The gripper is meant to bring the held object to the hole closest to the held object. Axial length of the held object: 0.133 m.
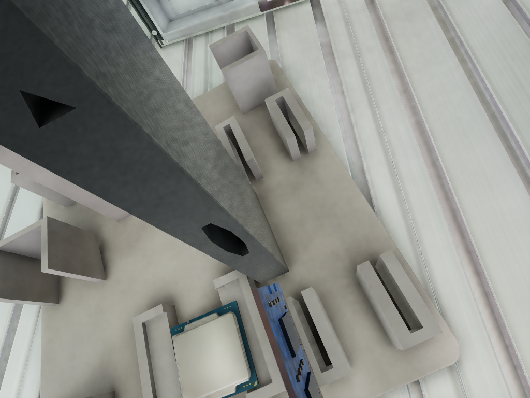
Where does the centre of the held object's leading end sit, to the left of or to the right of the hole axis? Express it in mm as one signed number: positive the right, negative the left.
6.2
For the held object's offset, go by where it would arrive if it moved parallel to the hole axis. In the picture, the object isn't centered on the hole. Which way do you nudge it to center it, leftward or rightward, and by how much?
Leftward, 6.2 mm
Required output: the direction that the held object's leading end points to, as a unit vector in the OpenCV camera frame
[-0.36, -0.89, 0.29]
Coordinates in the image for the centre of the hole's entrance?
(229, 242)
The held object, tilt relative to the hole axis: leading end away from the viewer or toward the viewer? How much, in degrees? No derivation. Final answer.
12° toward
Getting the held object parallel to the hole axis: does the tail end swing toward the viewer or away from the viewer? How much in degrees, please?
12° toward
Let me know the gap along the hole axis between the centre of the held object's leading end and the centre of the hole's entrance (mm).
19.9
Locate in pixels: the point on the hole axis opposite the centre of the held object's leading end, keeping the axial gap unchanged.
(249, 302)
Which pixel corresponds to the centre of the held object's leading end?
(267, 285)
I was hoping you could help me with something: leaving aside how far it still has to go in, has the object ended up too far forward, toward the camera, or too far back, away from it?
forward
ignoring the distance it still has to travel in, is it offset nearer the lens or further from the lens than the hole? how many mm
nearer the lens, 11.5 mm
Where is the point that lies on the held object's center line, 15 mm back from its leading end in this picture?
(290, 345)
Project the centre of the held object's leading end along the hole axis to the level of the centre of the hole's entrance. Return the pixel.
(243, 220)
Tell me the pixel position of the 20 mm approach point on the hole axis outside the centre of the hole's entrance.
(249, 303)
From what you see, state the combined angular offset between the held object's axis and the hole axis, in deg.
12
